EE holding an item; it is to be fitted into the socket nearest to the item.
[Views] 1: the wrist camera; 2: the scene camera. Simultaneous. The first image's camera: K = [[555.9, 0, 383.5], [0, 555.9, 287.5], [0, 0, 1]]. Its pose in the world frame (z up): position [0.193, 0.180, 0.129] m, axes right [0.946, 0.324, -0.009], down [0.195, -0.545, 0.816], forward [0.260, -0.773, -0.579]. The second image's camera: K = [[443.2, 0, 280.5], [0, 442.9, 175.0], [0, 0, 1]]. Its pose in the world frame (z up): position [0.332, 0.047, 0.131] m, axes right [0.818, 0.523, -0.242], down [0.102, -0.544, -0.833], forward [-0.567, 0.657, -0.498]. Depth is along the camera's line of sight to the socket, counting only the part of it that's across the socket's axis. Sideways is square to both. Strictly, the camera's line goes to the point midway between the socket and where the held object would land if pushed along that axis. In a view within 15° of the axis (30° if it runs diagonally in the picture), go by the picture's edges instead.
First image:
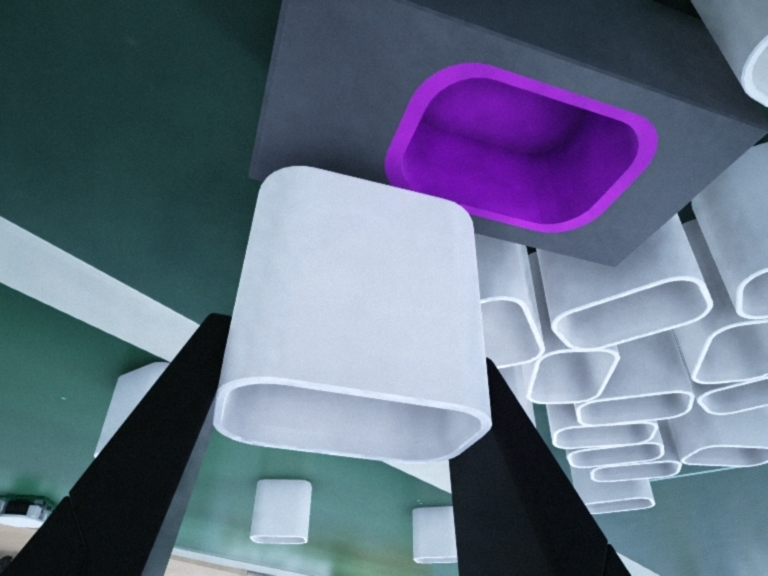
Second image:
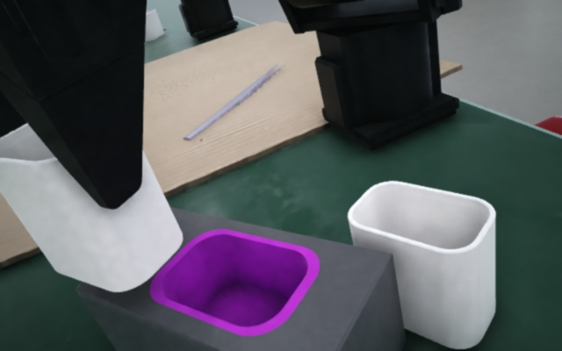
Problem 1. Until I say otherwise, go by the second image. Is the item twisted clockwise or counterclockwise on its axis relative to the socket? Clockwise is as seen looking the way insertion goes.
Counterclockwise
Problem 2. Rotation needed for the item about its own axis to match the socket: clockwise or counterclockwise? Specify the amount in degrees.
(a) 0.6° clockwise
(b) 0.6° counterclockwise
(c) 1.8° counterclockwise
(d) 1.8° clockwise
d
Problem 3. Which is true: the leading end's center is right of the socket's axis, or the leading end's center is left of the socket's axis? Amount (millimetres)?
Left, 27 mm
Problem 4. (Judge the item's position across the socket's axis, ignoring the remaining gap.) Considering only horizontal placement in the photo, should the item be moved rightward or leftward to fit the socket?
It should be moved rightward.
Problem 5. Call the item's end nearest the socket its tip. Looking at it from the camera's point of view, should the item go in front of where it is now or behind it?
front
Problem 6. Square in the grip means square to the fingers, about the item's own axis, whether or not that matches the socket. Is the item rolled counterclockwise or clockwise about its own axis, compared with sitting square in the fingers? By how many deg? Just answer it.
Clockwise, 0.8°
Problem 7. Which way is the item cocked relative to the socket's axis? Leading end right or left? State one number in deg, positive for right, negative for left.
0.6
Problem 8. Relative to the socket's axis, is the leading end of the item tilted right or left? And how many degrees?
Right, 0.6°
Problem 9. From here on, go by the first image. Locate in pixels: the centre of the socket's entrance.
(517, 161)
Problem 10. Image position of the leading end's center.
(362, 228)
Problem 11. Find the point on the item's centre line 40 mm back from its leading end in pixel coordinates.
(351, 416)
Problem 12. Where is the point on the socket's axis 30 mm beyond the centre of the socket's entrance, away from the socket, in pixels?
(539, 275)
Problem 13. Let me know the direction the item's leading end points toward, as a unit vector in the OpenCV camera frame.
[0.02, -0.82, 0.58]
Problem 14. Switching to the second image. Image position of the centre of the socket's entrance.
(231, 274)
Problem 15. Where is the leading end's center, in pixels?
(118, 252)
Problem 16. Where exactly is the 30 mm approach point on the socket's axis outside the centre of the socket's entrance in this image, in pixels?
(200, 196)
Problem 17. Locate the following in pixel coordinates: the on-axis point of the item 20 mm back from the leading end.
(88, 200)
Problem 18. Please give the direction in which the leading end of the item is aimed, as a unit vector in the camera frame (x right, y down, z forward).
[0.25, 0.83, 0.49]
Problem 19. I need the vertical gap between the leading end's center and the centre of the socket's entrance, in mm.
15 mm
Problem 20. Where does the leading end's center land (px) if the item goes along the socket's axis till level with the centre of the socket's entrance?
(137, 285)
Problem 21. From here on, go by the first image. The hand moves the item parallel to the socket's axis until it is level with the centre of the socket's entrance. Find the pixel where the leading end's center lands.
(364, 177)
